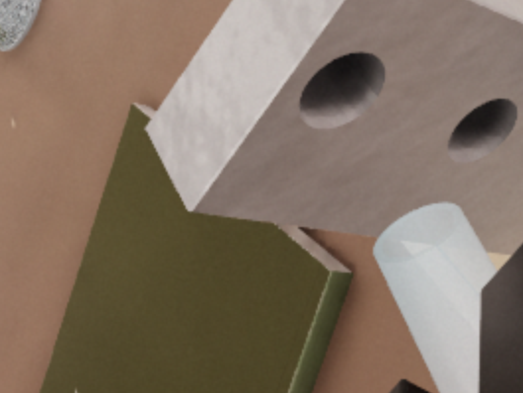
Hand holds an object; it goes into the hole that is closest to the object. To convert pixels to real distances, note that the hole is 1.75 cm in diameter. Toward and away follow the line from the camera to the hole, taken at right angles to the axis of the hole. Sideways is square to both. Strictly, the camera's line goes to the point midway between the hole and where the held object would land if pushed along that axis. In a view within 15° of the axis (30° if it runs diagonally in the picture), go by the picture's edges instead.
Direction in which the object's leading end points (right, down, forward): [-0.39, -0.68, 0.63]
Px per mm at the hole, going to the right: 5.6
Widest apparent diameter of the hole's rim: 98 px
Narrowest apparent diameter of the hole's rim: 61 px
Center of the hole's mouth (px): x=342, y=91
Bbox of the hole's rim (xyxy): [299, 52, 385, 128]
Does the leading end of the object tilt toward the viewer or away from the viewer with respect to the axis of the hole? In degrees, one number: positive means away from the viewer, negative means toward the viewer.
-4
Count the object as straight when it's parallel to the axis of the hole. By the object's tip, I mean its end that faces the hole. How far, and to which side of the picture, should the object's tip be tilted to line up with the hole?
7° to the left
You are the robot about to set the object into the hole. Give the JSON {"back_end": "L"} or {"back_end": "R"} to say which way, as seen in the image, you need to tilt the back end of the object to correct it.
{"back_end": "R"}
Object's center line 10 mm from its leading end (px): x=447, y=288
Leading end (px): x=418, y=233
